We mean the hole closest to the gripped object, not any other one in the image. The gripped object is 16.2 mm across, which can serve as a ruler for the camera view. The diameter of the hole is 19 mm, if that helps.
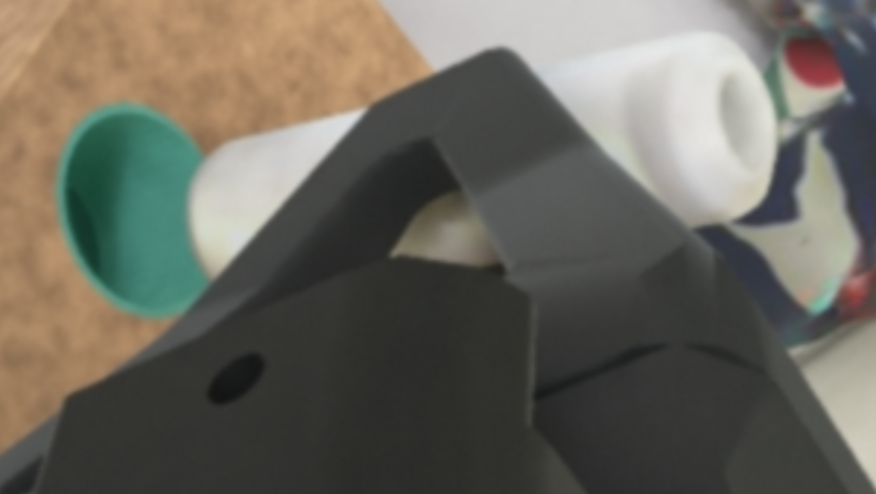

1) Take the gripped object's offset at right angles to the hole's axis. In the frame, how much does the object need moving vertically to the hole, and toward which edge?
4.1 mm, toward the top edge
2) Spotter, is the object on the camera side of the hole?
No
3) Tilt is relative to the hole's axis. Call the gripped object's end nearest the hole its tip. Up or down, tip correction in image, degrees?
Down 4°
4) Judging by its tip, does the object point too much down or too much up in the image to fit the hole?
up
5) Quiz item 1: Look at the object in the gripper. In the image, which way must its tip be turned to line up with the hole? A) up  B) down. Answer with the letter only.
B
